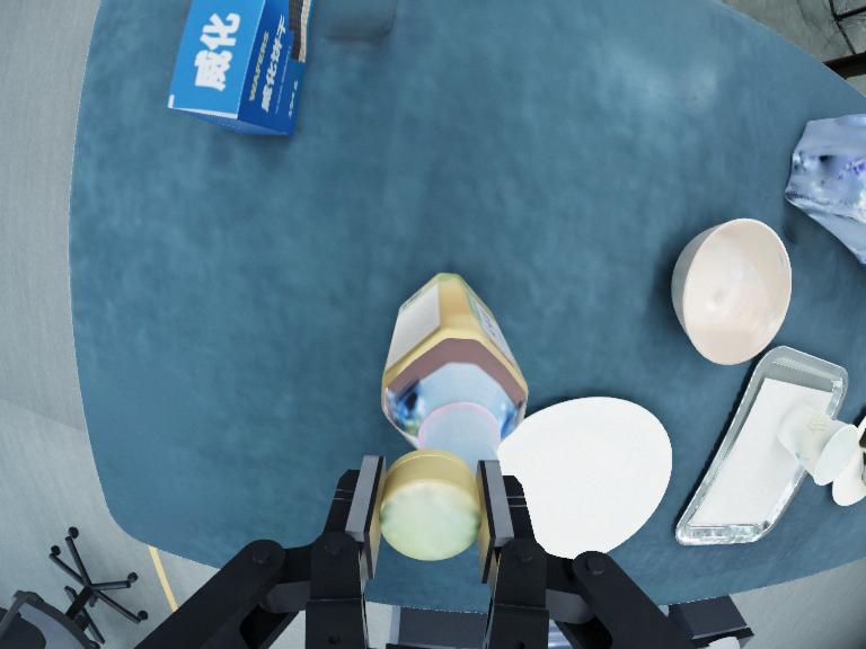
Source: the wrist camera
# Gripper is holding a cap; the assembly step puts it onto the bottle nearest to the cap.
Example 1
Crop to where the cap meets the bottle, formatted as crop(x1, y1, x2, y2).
crop(330, 410, 540, 620)
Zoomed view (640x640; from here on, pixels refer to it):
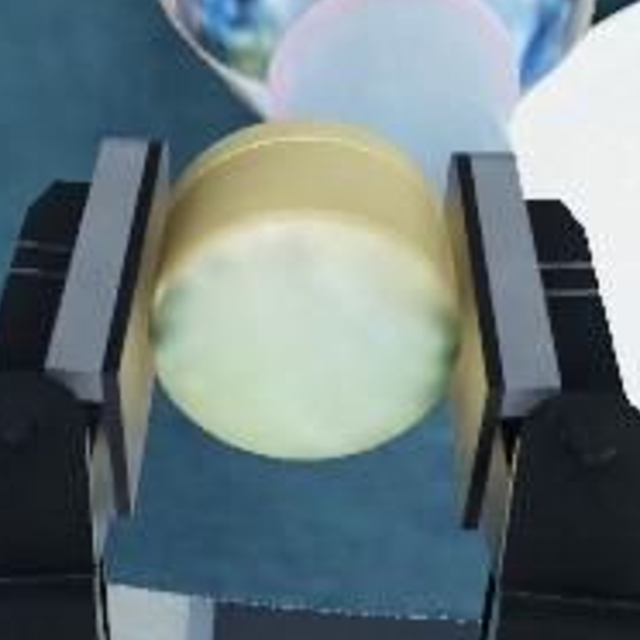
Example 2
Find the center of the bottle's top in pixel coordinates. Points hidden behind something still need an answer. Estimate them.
(403, 174)
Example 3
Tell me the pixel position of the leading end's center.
(304, 241)
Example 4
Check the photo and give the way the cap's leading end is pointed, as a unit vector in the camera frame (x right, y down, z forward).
[0.00, -0.17, 0.99]
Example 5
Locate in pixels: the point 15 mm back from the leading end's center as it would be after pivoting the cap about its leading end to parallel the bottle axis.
(302, 327)
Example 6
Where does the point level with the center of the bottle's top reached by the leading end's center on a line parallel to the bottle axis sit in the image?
(305, 175)
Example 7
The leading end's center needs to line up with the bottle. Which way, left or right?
right
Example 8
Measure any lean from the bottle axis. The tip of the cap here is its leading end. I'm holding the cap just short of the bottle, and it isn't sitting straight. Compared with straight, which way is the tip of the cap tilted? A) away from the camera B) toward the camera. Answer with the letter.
A
